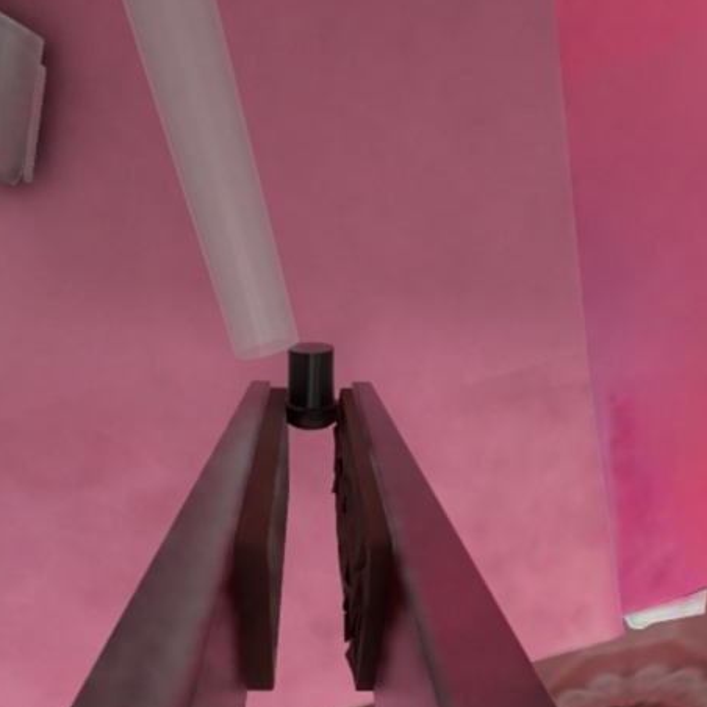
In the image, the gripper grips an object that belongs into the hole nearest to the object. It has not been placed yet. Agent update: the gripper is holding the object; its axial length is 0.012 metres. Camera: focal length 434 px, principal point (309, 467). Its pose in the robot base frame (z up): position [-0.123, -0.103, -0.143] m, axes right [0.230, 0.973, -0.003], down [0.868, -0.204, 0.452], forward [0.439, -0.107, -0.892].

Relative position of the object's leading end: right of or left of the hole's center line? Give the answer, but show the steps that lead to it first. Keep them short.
Leading end at (310, 347), hole at (267, 348)
Gap along the axis ≈ 1.5 mm
Pushed straight in, it lands at (308, 337)
Its miss has a component of 42.5 px right
Scale that way ≈ 6.79 px/mm
Offset = 42.5 / 6.79 = 6.3 mm
Answer: Right

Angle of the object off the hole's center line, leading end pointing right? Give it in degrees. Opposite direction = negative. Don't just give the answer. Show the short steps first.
Leading end at (310, 347)
10 mm back along its center line: (311, 410)
If it were straight, that would be at (325, 409)
The difference has a component of 13.9 px left
At about 6.28 px/mm, that's 13.9 / 6.28 = 2.2 mm
Its tail end leans asin(2.2 / 10) = 13° that way, so its leading end points right
Answer: +13

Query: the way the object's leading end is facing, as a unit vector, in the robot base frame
[-0.97, 0.22, 0.03]

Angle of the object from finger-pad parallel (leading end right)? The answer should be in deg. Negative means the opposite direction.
-1

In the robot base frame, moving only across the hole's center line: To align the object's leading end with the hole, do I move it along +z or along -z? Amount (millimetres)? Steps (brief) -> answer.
Move right ≈ -6.3 mm, along [0.00, 1.00, -0.09]
Move farther from the camera ≈ 0.2 mm, along [-0.03, -0.09, -0.99]
z: -6.3 × -0.09 + 0.2 × -0.99 = 0.4 mm
Answer: +z, 0.4 mm

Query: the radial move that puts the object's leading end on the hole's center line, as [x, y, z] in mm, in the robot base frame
[0.0, -6.3, 0.4]

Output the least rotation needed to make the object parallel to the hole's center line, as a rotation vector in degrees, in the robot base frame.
[0, 0, 13]

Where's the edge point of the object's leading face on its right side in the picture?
(334, 346)

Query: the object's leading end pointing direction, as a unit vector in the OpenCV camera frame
[-0.01, -0.88, -0.48]
